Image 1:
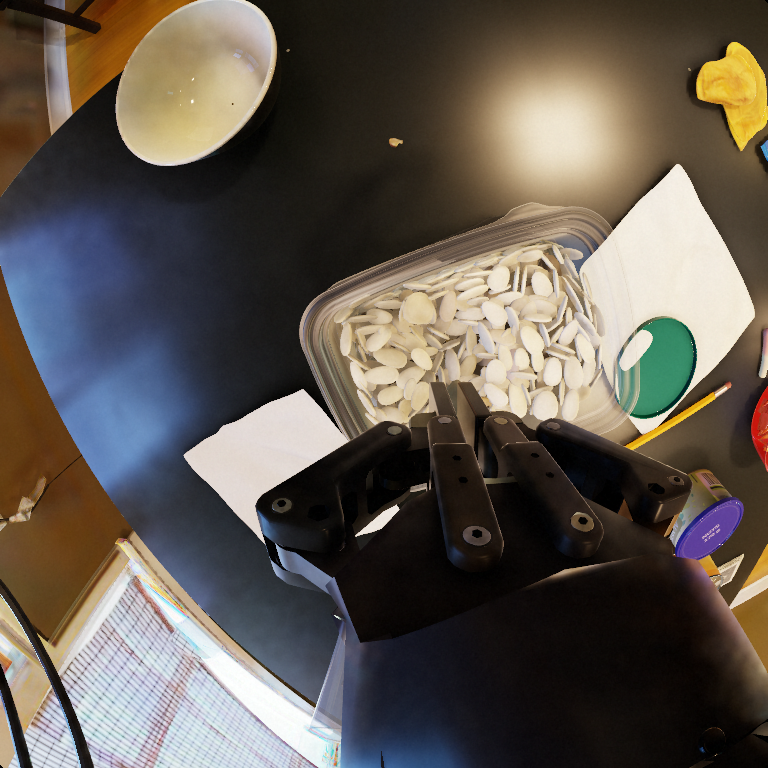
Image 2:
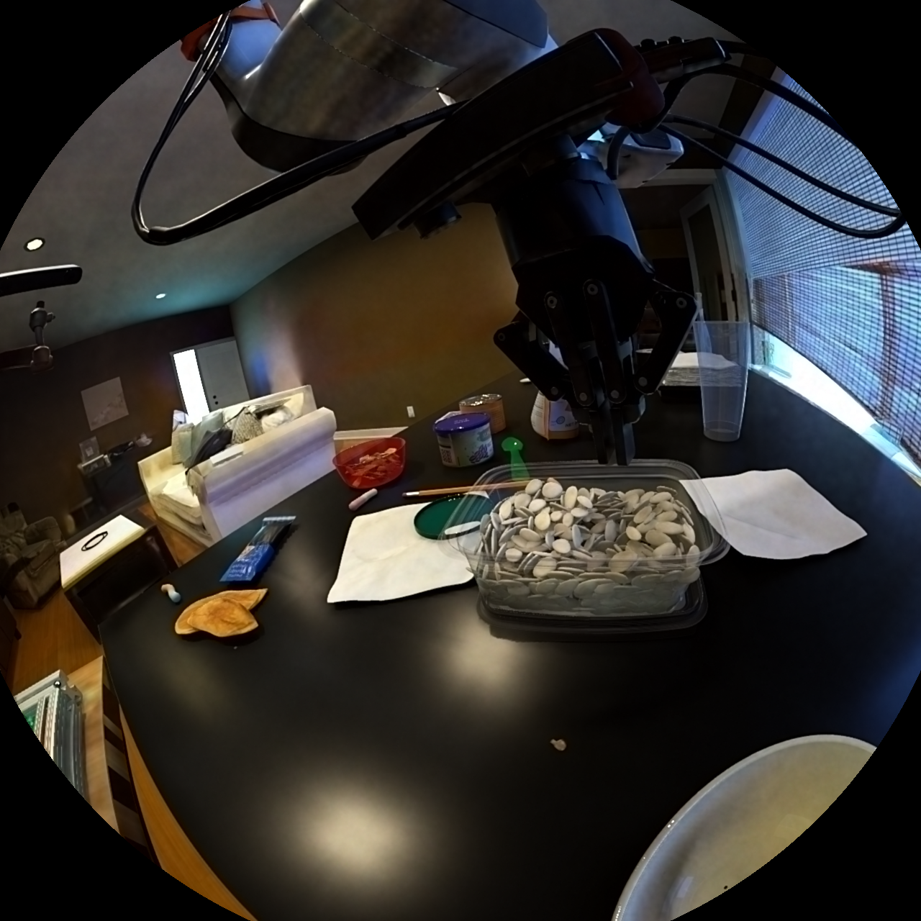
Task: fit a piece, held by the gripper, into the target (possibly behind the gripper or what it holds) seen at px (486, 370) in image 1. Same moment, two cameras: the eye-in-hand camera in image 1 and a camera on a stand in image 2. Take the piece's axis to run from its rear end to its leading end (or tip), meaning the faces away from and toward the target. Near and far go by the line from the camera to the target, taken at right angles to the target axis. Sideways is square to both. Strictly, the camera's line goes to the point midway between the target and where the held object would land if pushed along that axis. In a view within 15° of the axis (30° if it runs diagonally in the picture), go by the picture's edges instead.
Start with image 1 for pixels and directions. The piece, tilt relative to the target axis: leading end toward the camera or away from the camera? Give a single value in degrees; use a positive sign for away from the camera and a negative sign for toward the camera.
8
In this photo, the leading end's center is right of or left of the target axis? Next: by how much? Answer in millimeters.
left, 20.3 mm
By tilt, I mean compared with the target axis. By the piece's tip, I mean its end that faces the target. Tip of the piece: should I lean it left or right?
Right.
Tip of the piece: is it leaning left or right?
Left.
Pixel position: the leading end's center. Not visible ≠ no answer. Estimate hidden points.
x=453, y=400
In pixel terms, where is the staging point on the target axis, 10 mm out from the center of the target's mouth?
x=489, y=377
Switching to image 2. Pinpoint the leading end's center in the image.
x=614, y=458
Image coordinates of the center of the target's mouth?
x=585, y=499
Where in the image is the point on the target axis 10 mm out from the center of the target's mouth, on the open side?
x=585, y=486
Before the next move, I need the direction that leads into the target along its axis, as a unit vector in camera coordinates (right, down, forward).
[0.18, 0.92, 0.34]
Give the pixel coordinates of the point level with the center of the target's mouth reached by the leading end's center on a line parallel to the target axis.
x=614, y=502
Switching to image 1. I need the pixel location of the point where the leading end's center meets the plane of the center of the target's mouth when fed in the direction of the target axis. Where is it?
x=448, y=373
